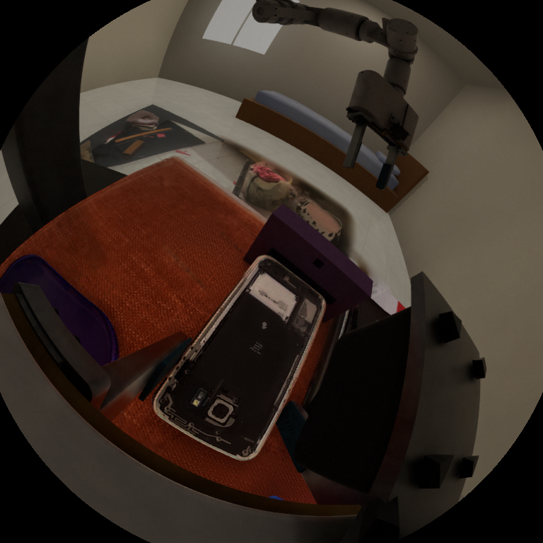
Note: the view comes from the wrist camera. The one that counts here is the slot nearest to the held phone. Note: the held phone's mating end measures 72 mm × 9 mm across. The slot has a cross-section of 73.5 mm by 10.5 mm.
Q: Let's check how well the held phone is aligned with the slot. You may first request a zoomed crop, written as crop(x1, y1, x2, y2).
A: crop(110, 250, 390, 530)
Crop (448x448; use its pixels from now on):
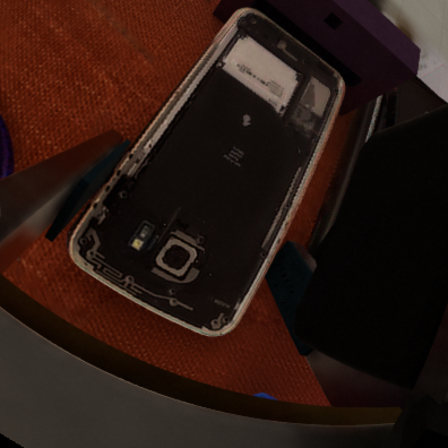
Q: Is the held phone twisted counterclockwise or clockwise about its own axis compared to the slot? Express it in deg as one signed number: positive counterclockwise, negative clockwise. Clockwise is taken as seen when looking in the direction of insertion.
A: 0.0
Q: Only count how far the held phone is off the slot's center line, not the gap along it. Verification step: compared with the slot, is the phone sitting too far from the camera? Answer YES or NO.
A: YES
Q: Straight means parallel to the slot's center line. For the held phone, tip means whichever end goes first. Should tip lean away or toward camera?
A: away
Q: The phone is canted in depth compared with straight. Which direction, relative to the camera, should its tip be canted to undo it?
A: Away from the camera
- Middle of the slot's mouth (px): (307, 43)
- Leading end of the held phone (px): (296, 44)
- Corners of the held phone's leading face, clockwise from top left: (254, 4), (344, 74), (334, 80), (247, 13)
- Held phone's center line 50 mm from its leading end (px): (254, 119)
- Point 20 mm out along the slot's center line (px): (294, 68)
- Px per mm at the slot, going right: 1.9
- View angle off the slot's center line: 44.8°
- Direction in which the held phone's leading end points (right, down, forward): [0.44, -0.64, 0.63]
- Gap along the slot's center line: 3.1 mm
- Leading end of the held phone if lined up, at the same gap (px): (305, 47)
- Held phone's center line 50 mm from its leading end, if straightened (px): (253, 115)
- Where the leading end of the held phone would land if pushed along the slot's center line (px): (298, 41)
